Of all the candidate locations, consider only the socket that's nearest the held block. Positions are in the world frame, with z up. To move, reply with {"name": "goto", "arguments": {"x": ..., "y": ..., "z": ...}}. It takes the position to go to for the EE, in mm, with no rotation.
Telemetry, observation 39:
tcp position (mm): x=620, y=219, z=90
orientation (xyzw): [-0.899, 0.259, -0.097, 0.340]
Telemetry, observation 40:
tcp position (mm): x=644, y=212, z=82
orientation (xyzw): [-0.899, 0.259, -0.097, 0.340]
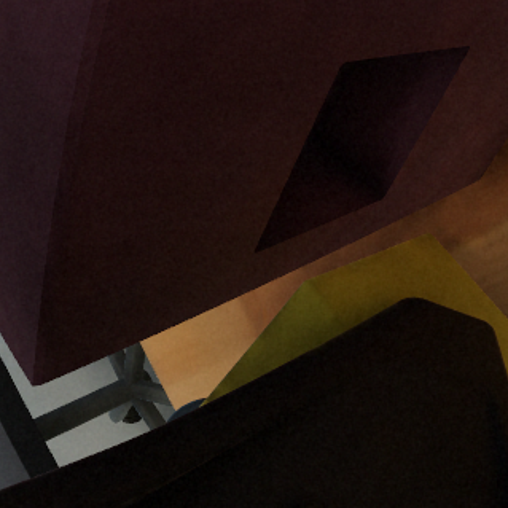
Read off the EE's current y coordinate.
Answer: 212

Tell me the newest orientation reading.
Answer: [-0.899, 0.259, -0.097, 0.340]

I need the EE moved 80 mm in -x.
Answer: {"name": "goto", "arguments": {"x": 564, "y": 212, "z": 82}}
